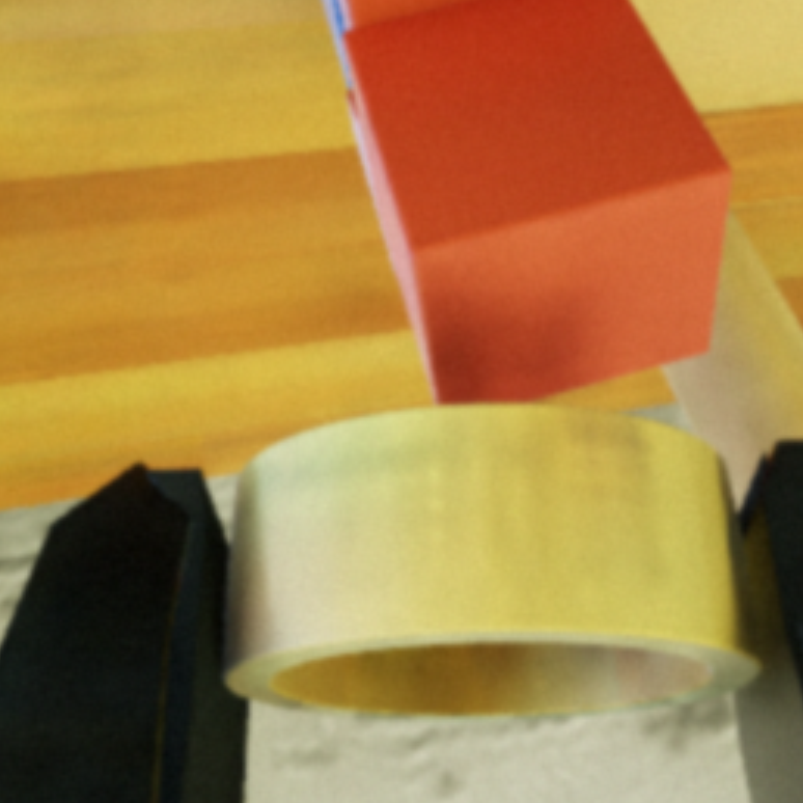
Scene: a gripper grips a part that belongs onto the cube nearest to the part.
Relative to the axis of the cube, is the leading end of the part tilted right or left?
right

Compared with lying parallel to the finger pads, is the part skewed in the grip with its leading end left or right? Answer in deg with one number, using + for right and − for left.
0

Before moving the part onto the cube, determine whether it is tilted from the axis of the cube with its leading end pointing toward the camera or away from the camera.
toward

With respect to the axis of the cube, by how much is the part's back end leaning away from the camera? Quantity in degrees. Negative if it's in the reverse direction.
+8

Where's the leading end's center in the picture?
[479, 489]

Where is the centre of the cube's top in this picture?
[578, 312]

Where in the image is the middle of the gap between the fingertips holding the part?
[479, 517]

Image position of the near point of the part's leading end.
[419, 405]

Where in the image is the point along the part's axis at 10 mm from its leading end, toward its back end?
[485, 617]

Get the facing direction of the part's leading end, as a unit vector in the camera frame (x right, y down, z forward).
[-0.01, -0.82, 0.58]

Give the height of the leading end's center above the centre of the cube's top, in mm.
14.4 mm

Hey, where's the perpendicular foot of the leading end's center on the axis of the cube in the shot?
[636, 446]

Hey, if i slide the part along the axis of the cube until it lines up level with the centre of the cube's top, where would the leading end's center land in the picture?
[435, 349]

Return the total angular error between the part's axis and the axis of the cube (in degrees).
17°
